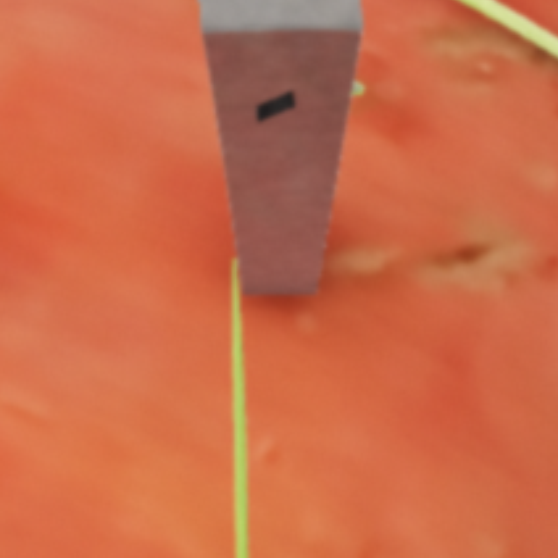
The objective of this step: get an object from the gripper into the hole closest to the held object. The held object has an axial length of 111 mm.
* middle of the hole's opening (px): (275,106)
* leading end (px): (234,257)
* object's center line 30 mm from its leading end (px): (241,502)
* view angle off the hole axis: 63 deg
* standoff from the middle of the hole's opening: 22.5 mm
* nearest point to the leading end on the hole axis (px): (286,266)
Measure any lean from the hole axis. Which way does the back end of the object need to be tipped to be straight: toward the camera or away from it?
The back end needs to be tipped away from the camera.
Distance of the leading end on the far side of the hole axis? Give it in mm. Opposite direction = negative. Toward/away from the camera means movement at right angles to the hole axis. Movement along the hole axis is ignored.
-4.2
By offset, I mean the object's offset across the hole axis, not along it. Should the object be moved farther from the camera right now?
Yes
